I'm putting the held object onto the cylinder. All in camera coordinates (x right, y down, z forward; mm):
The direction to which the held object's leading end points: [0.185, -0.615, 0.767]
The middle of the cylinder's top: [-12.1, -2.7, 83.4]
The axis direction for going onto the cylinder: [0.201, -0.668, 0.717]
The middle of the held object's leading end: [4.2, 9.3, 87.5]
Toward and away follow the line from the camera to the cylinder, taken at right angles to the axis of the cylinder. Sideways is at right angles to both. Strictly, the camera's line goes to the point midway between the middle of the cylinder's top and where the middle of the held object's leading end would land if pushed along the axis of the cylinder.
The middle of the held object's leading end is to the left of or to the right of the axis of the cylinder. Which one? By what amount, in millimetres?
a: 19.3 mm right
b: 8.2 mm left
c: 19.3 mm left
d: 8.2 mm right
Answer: a
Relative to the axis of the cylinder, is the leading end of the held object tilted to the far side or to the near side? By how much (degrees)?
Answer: 4.3 degrees to the far side
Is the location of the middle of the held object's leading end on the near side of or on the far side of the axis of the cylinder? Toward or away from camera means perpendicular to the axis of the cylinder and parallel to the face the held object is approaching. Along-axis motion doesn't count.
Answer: far side
